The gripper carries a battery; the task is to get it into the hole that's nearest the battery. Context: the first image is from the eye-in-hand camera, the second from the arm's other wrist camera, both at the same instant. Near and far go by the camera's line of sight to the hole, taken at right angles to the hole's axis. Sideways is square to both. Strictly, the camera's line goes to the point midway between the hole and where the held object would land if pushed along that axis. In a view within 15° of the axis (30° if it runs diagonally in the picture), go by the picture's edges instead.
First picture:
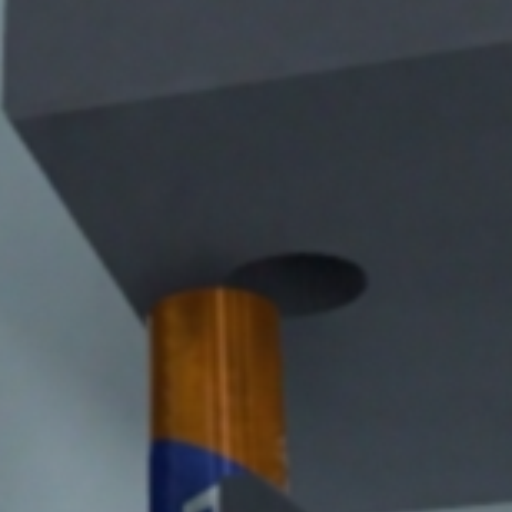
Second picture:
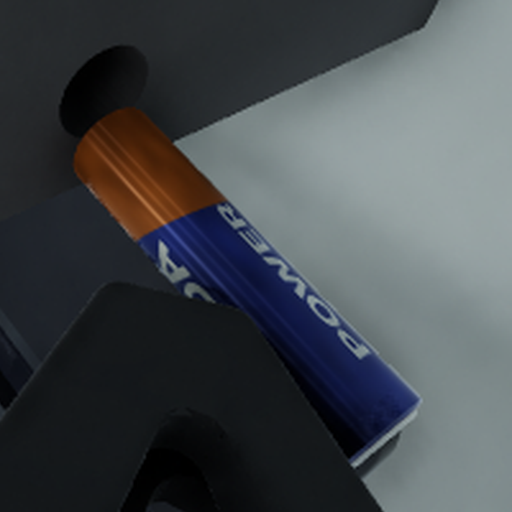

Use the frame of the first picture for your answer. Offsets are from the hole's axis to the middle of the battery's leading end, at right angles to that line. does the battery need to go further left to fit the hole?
no
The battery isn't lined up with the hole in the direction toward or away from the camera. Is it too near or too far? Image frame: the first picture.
Too far
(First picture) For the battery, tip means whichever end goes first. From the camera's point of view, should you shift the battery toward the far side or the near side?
The near side
